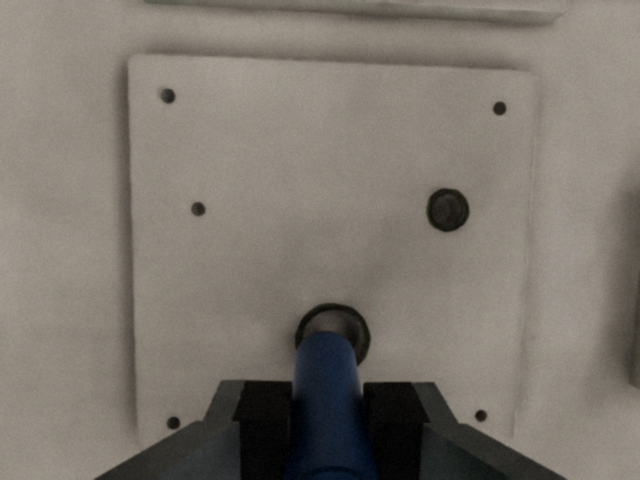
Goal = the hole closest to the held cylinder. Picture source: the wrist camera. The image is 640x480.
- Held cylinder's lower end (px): (325, 357)
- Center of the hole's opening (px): (333, 340)
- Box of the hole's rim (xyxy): [302, 310, 363, 371]
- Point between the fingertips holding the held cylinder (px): (327, 408)
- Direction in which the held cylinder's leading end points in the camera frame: [-0.01, -0.22, 0.98]
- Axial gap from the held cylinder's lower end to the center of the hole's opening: 7 mm
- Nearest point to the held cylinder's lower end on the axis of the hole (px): (335, 349)
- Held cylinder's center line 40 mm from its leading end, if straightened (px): (345, 444)
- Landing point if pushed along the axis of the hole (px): (322, 348)
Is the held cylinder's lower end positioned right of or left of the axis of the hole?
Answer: Left
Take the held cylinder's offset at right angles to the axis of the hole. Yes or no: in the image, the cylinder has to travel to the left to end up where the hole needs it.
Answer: No
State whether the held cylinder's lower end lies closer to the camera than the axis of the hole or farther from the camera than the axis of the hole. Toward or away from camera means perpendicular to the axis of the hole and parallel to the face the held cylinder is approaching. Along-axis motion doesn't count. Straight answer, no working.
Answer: Farther
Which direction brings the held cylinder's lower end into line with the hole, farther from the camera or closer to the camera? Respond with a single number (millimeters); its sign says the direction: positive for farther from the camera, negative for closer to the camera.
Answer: -1
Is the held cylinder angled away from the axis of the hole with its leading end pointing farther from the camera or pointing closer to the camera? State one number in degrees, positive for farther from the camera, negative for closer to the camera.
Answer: -6
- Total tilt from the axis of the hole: 8°
